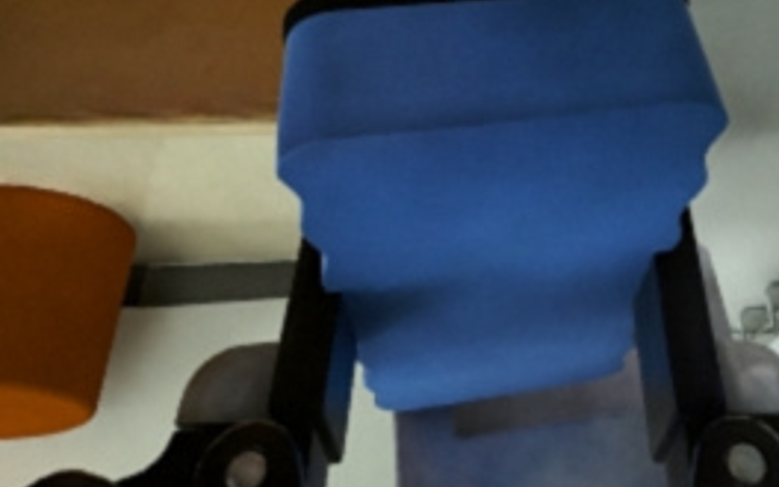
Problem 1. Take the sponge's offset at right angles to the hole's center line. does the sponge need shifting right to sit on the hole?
yes
